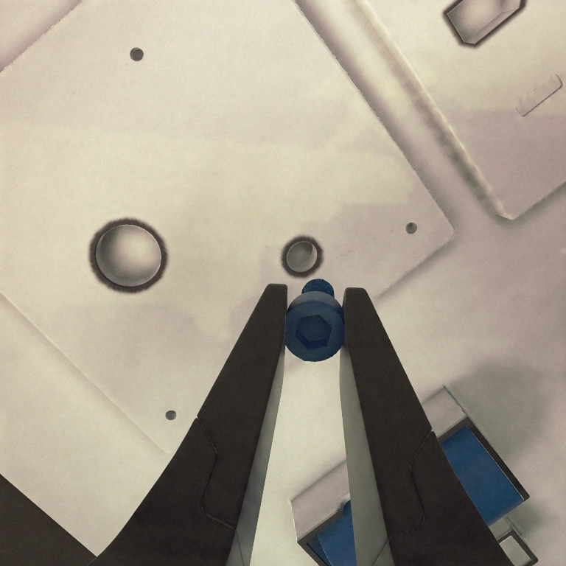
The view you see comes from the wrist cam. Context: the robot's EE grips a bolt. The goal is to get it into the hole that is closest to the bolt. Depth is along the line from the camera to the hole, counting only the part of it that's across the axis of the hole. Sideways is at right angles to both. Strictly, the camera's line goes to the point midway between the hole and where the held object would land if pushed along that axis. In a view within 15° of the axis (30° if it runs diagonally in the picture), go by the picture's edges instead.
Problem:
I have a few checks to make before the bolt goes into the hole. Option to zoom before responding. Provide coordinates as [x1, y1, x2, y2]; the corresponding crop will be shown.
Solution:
[240, 200, 400, 360]
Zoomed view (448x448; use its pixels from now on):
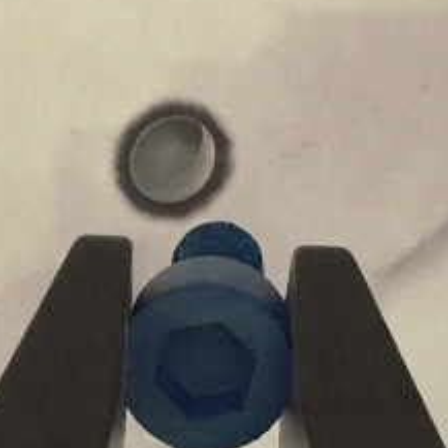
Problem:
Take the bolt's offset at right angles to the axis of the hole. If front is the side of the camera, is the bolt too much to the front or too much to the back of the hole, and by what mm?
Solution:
Too much to the back, 1.2 mm.
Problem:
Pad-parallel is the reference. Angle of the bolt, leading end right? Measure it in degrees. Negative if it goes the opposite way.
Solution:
2.6
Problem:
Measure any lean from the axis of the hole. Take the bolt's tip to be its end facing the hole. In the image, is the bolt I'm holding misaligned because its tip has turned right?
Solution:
Yes
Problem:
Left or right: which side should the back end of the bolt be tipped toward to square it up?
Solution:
Right
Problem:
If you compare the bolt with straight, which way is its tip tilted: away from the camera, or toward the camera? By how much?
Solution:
Away from the camera, 7.1 degrees
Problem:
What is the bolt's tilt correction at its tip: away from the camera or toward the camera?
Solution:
The tip needs 7.1° toward the camera.
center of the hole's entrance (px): [173, 161]
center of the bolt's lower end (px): [217, 264]
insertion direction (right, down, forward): [-0.11, -0.28, 0.95]
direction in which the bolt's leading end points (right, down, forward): [0.08, -0.24, 0.97]
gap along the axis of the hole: 3.07 cm
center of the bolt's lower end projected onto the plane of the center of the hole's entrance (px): [170, 176]
